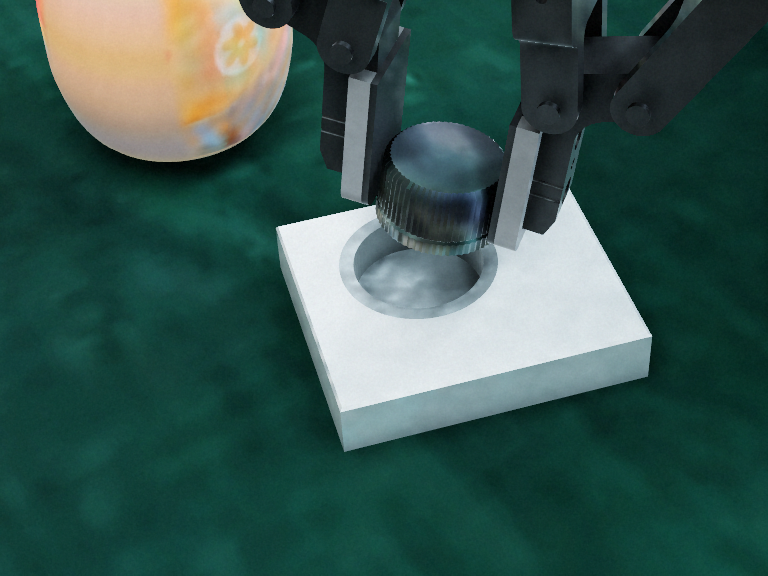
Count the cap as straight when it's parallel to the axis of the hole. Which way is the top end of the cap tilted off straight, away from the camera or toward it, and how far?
Away from the camera, 3 degrees
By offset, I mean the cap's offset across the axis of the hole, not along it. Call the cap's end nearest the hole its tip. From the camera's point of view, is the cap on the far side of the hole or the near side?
The far side
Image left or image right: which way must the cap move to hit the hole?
Image left
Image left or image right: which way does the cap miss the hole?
Image right
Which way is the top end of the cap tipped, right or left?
It's tipped right.
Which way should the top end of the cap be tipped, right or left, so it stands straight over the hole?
It should be tipped left.
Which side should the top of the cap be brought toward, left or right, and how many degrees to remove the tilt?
Left, 8°
